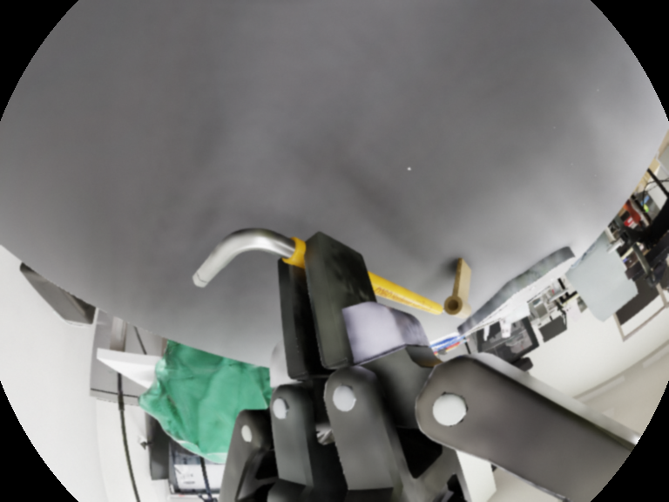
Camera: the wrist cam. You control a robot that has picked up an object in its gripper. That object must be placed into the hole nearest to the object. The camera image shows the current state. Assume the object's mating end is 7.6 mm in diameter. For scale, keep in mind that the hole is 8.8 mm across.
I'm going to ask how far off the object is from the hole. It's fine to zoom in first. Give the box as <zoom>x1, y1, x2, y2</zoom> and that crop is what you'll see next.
<zoom>400, 270, 500, 370</zoom>
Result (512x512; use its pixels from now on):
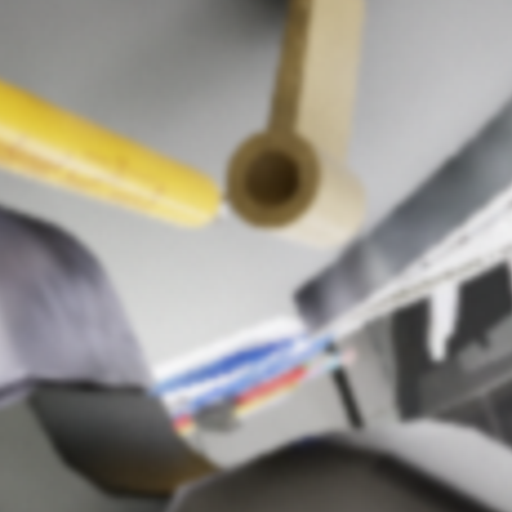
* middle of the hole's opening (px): (272, 178)
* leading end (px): (217, 208)
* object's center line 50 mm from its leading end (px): (89, 160)
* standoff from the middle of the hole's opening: 8.3 mm
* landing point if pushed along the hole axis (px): (233, 214)
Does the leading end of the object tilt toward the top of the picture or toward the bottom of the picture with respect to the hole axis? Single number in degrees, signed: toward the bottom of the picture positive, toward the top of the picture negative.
0
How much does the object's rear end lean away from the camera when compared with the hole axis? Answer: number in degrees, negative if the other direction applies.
0
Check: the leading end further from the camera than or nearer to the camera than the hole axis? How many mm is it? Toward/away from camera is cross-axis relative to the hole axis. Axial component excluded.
further, 3.6 mm
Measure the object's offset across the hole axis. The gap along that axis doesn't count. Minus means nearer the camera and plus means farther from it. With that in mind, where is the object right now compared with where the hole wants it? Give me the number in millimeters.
+3.6 mm
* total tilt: 1°
